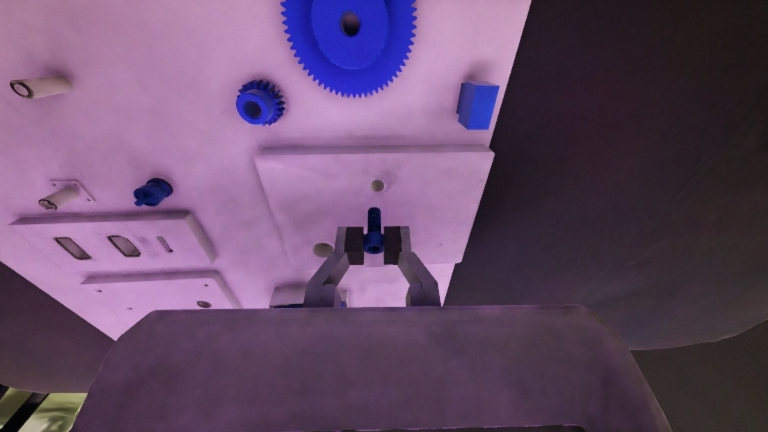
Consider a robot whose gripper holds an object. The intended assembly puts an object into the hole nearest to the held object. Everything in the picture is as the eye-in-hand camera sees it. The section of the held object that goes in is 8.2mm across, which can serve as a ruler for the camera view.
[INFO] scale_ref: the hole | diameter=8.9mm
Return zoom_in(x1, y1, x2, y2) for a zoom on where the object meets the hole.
zoom_in(330, 160, 430, 260)
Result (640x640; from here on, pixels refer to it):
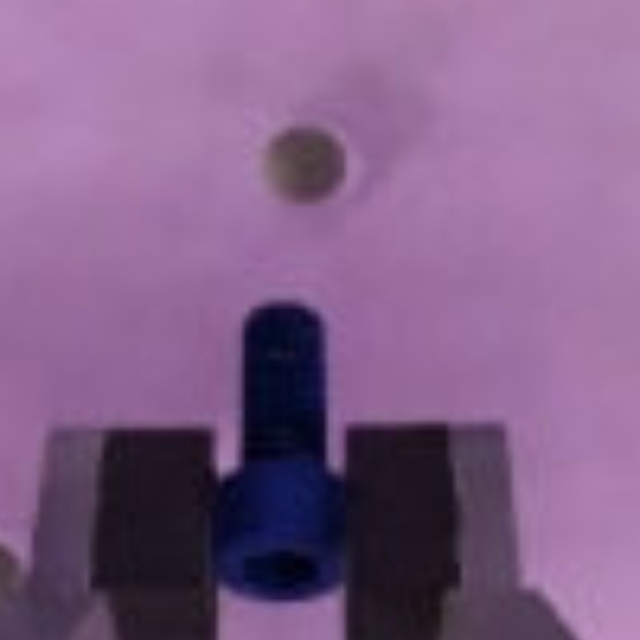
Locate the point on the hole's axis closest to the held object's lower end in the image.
[314, 258]
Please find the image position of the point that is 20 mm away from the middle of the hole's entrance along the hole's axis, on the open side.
[315, 271]
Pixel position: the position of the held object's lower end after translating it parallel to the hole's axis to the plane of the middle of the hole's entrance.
[276, 228]
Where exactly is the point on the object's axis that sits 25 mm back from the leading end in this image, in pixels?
[279, 543]
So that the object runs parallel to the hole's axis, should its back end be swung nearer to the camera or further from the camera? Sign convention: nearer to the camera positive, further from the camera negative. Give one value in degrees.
15
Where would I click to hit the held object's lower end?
[283, 324]
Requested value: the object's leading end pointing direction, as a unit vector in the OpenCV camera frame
[-0.01, -0.79, 0.61]
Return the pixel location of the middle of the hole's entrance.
[304, 165]
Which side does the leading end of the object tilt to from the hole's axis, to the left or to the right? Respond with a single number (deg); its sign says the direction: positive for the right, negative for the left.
4
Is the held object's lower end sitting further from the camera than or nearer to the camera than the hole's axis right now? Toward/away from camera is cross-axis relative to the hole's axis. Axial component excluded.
Further
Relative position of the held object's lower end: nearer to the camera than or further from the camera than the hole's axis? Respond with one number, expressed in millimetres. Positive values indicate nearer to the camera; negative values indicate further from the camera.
-7.4
